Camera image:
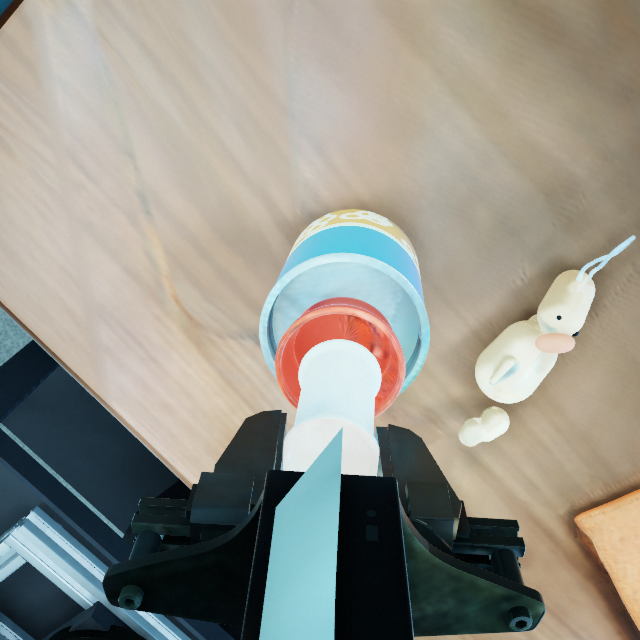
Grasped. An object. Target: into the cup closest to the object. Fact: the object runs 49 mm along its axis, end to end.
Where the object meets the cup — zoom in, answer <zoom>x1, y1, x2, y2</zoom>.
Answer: <zoom>220, 220, 460, 460</zoom>
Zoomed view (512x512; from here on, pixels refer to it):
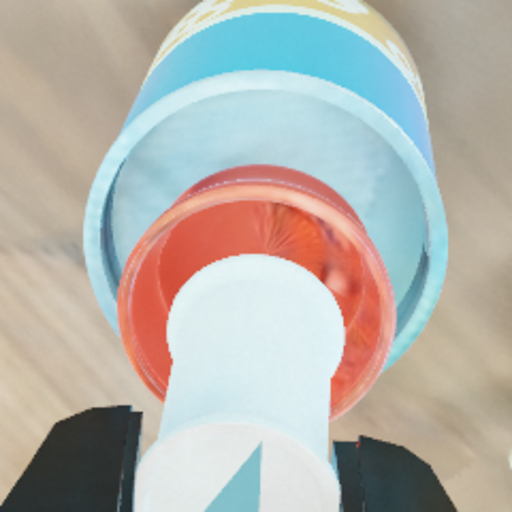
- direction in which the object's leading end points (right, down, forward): [0.08, -0.43, 0.90]

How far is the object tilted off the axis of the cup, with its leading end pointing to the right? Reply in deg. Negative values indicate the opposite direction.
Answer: -1

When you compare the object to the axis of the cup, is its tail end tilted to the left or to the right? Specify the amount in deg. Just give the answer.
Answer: right, 1 degree
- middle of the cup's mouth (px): (254, 319)
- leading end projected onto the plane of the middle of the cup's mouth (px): (257, 318)
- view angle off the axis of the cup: 26 degrees
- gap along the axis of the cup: 4.9 mm

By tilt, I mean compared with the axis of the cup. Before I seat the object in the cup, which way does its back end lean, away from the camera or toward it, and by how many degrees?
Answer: Away from the camera, by 4 degrees.

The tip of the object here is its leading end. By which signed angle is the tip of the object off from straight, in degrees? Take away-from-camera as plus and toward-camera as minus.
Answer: -4°
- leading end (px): (255, 331)
